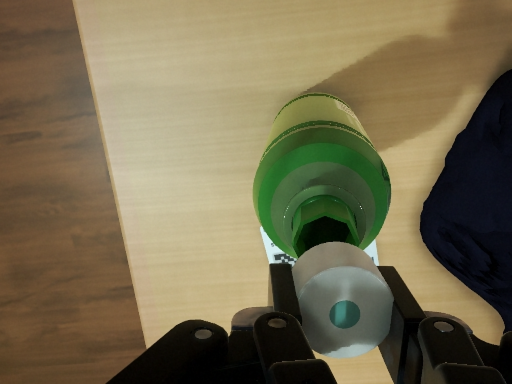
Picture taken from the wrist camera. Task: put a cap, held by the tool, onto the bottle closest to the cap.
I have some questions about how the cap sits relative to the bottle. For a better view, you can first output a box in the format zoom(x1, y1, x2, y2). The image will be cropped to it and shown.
zoom(250, 170, 430, 350)
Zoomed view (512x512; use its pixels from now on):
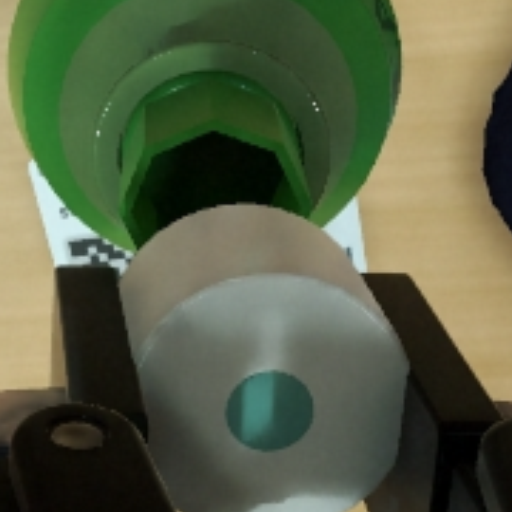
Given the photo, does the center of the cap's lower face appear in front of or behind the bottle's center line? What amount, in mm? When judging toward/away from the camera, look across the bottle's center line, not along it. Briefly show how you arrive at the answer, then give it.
Leading end at [236, 323], bottle at [215, 209]
Gap along the axis ≈ 21.2 mm
Pushed straight on, it lands at [228, 245]
Its miss has a component of 36.6 px away from the viewer
Scale that way ≈ 7.13 px/mm
Offset = 36.6 / 7.13 = 5.1 mm
So: behind, 5.1 mm
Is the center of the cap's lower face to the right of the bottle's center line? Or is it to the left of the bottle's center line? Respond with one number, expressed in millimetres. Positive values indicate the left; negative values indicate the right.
-1.2
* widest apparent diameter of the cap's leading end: 259 px
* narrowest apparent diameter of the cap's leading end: 234 px
